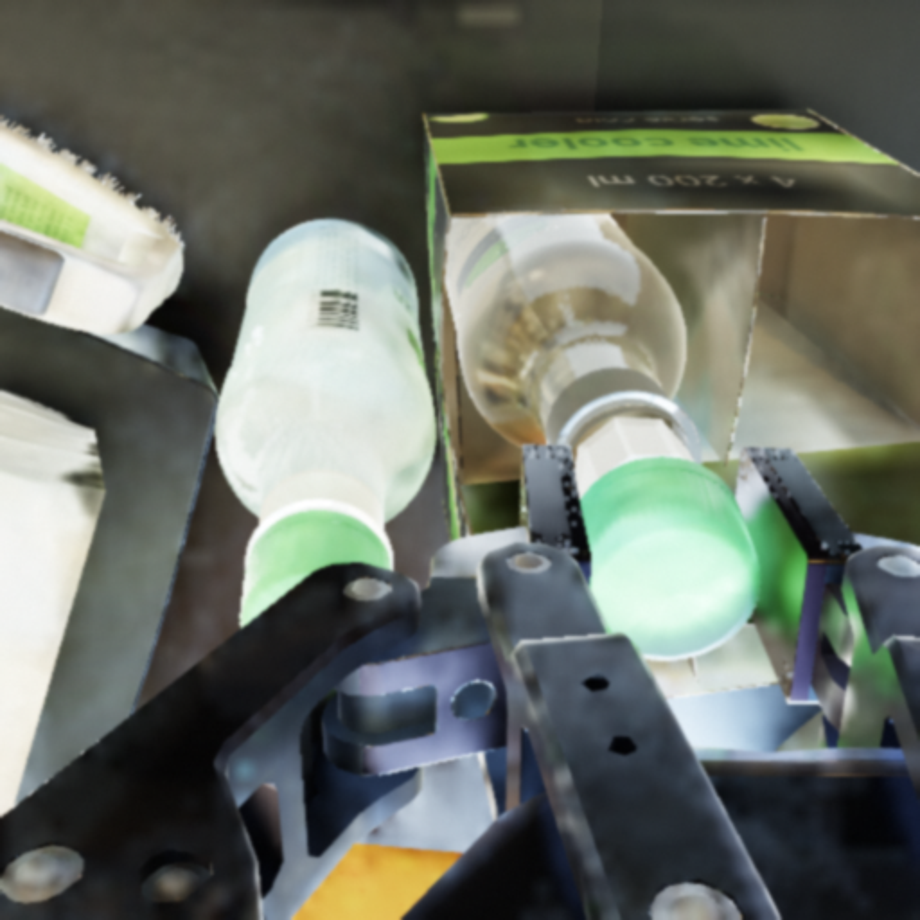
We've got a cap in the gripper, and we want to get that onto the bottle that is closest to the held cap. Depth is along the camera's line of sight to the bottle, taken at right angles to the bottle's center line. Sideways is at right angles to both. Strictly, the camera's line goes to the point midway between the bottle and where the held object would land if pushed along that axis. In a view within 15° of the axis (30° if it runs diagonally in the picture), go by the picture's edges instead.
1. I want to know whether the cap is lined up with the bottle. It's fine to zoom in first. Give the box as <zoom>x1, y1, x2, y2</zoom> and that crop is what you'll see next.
<zoom>540, 380, 810, 650</zoom>
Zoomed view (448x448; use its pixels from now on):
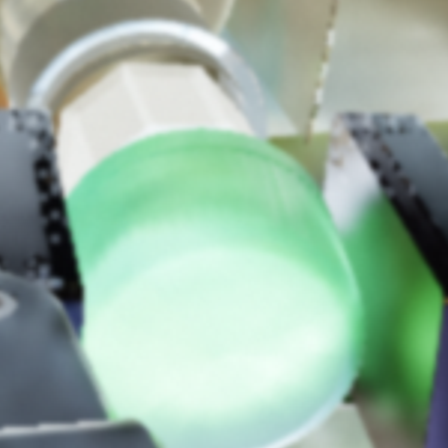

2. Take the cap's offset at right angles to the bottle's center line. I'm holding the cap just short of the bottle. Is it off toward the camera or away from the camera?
It's off toward the camera.

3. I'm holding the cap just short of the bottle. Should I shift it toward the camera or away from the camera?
I should shift it away from the camera.

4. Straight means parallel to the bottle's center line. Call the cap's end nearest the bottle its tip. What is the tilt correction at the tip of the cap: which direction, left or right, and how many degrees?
Left, 6°
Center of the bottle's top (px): (176, 212)
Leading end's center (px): (189, 247)
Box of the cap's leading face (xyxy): [50, 127, 331, 359]
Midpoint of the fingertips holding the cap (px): (183, 208)
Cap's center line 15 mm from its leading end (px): (214, 343)
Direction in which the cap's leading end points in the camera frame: [0.02, -0.49, 0.87]
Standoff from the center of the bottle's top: 9.9 mm
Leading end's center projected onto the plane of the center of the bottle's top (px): (165, 194)
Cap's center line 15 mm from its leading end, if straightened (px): (232, 338)
